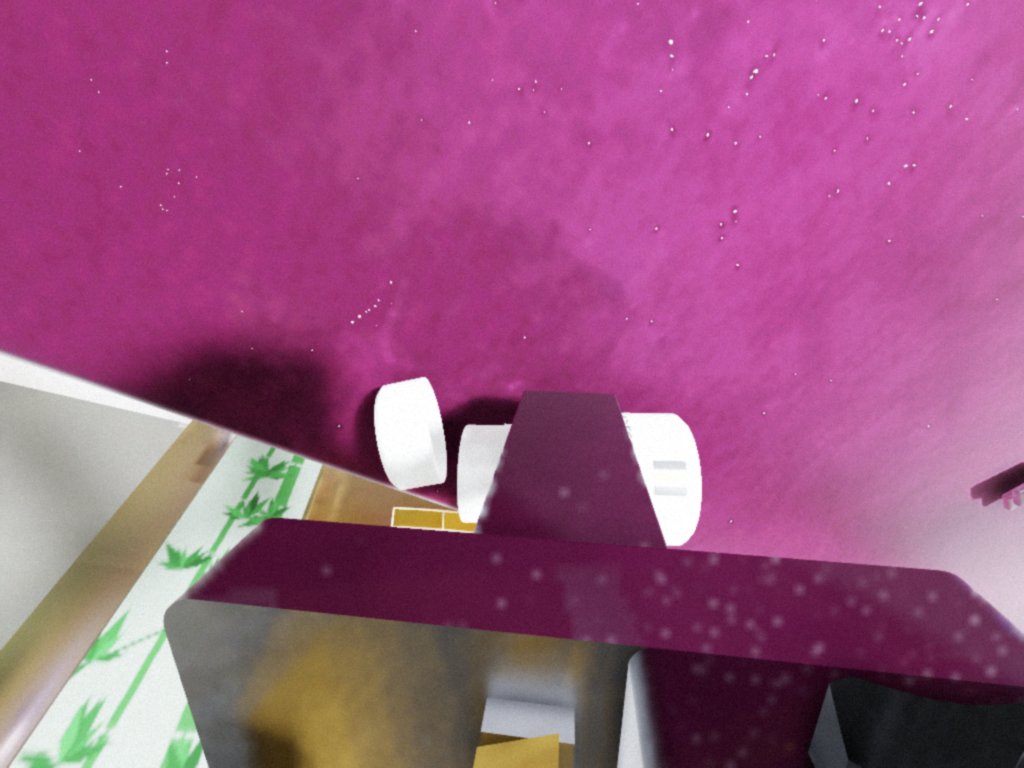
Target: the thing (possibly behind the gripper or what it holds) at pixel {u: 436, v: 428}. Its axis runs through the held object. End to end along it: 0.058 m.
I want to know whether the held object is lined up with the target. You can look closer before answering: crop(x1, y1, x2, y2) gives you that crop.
crop(390, 320, 760, 690)
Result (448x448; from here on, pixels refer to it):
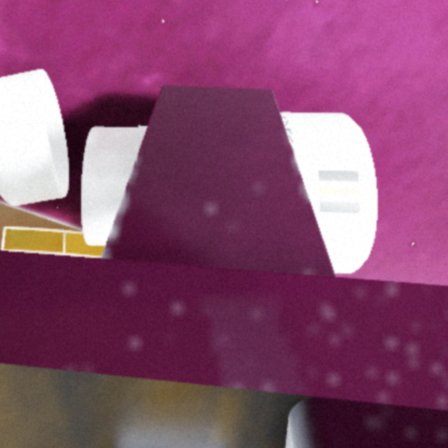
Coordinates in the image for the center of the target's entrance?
[56, 131]
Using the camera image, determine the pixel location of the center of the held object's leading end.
[90, 184]
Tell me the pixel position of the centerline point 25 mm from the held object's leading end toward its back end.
[202, 187]
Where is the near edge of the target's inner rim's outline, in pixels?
[46, 130]
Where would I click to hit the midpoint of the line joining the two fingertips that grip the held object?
[212, 185]
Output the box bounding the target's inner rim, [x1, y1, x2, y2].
[42, 77, 67, 186]
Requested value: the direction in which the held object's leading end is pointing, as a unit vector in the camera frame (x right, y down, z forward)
[-1.00, -0.01, 0.05]
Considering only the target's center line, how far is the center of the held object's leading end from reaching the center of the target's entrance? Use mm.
7 mm
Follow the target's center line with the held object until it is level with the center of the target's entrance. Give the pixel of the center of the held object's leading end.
[61, 190]
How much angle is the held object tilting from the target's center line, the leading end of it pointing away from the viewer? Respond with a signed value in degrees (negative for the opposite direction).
+4
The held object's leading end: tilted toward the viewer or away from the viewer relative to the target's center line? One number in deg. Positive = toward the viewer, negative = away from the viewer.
-4
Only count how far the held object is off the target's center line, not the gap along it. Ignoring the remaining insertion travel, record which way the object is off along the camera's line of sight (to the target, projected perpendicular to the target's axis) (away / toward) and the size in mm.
Toward, 7 mm
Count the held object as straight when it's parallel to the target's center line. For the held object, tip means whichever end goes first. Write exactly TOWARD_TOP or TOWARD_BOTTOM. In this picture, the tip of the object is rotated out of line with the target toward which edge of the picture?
TOWARD_TOP
